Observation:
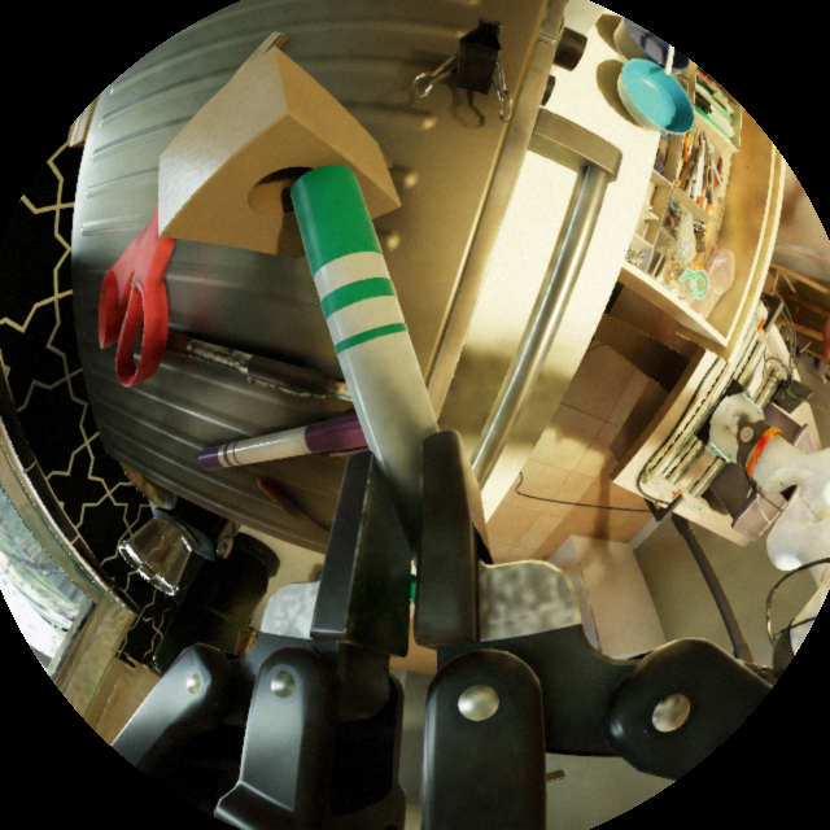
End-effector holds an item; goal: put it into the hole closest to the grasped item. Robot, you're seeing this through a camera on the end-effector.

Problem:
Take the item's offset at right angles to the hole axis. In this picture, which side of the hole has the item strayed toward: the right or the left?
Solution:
It has strayed toward the right.
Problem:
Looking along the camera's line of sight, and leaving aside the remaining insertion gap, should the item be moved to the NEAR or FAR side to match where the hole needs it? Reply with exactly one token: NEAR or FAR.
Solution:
NEAR
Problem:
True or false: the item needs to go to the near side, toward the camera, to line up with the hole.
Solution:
True
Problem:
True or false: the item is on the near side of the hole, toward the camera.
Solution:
False
